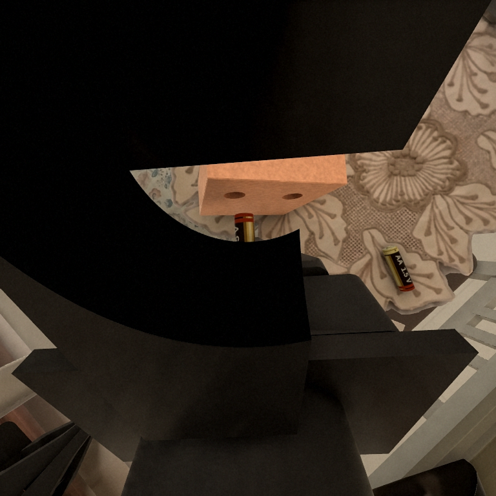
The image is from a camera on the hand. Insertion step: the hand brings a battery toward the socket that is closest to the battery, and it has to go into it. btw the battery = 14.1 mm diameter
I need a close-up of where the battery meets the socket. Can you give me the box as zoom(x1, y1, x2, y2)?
zoom(200, 160, 300, 260)
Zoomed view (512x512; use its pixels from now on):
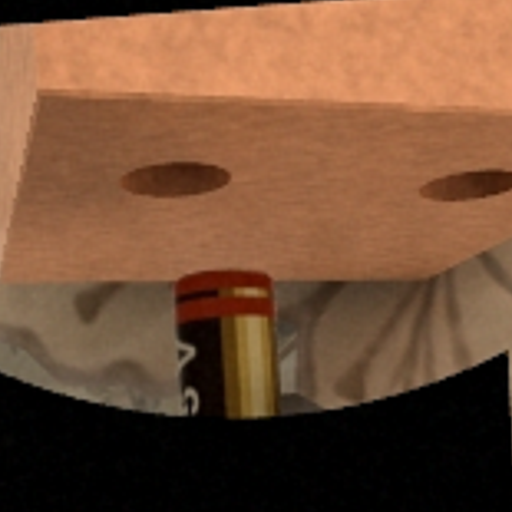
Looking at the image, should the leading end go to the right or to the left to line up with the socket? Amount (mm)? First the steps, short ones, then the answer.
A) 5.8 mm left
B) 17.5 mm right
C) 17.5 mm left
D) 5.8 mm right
Leading end at (222, 276), socket at (175, 180)
Gap along the axis ≈ 14.8 mm
Pushed straight in, it lands at (215, 172)
Its miss has a component of 40.8 px to the right
Scale that way ≈ 7.09 px/mm
Offset = 40.8 / 7.09 = 5.8 mm
=> A
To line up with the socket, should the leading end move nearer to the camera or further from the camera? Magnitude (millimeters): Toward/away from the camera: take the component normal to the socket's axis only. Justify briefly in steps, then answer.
Leading end at (222, 276), socket at (175, 180)
Gap along the axis ≈ 14.8 mm
Pushed straight in, it lands at (215, 172)
Its miss has a component of 6.3 px nearer to the camera
Scale that way ≈ 2.16 px/mm
Offset = 6.3 / 2.16 = 2.9 mm
=> 2.9 mm further
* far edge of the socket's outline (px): (177, 196)
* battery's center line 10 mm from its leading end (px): (227, 348)
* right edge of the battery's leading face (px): (273, 273)
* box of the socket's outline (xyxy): [118, 162, 231, 197]
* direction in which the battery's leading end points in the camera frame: [-0.07, -1.00, 0.02]
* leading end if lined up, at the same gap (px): (181, 283)
